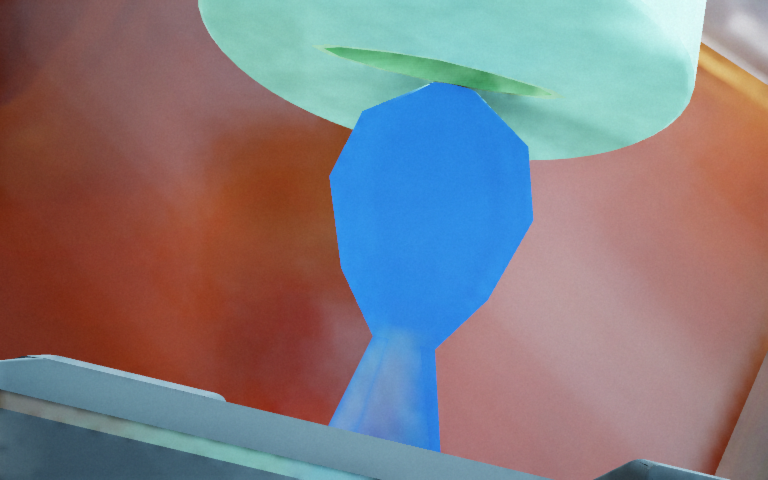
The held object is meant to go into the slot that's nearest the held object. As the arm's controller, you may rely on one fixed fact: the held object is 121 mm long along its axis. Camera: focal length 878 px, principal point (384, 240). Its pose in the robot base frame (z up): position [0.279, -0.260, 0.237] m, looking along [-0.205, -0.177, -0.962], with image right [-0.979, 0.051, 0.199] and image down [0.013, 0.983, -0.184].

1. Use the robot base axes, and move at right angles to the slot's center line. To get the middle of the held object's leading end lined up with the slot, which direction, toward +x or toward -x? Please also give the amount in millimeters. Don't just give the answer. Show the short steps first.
Move to the right ≈ -3.2 mm, along [-0.95, 0.26, 0.19]
Move further from the camera ≈ -1.7 mm, along [-0.18, 0.05, -0.98]
x: -3.2 × -0.95 + -1.7 × -0.18 = 3.3 mm
So: +x, 3.3 mm

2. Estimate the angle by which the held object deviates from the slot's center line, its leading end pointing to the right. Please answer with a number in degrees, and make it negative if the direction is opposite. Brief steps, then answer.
Leading end at (454, 88)
50 mm back along its center line: (390, 385)
If it were straight, that would be at (392, 385)
The difference has a component of 2.1 px to the left
At about 6.47 px/mm, that's 2.1 / 6.47 = 0.3 mm
Its rear end leans asin(0.3 / 50) = 0° that way
So: 0

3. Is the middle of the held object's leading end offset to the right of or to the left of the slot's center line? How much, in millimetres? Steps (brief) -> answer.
Leading end at (454, 88), slot at (437, 71)
Gap along the axis ≈ 1.7 mm
Pushed straight in, it lands at (456, 79)
Its miss has a component of 19.4 px to the right
Scale that way ≈ 6.03 px/mm
Offset = 19.4 / 6.03 = 3.2 mm
So: Right, 3.2 mm

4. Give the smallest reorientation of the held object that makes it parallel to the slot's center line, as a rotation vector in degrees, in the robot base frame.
[2, -1, 0]

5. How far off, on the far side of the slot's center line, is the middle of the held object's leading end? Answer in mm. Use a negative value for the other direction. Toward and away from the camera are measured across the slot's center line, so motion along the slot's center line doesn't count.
1.7

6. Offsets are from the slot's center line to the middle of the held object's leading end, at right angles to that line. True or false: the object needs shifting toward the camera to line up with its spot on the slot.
True

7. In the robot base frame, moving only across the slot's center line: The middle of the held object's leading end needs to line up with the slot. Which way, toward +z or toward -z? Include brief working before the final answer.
Move to the right ≈ -3.2 mm, along [-0.95, 0.26, 0.19]
Move further from the camera ≈ -1.7 mm, along [-0.18, 0.05, -0.98]
z: -3.2 × 0.19 + -1.7 × -0.98 = 1.1 mm
So: +z

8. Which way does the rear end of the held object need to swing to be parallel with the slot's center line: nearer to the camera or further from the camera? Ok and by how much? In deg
Nearer, 2 deg

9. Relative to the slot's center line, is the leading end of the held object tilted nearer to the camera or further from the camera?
Nearer

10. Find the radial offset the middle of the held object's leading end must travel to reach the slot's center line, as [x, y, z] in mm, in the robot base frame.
[3.4, -0.9, 1.1]

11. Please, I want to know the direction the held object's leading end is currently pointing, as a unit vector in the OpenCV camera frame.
[0.21, -0.96, 0.19]

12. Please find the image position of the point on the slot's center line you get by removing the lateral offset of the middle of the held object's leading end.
(435, 80)
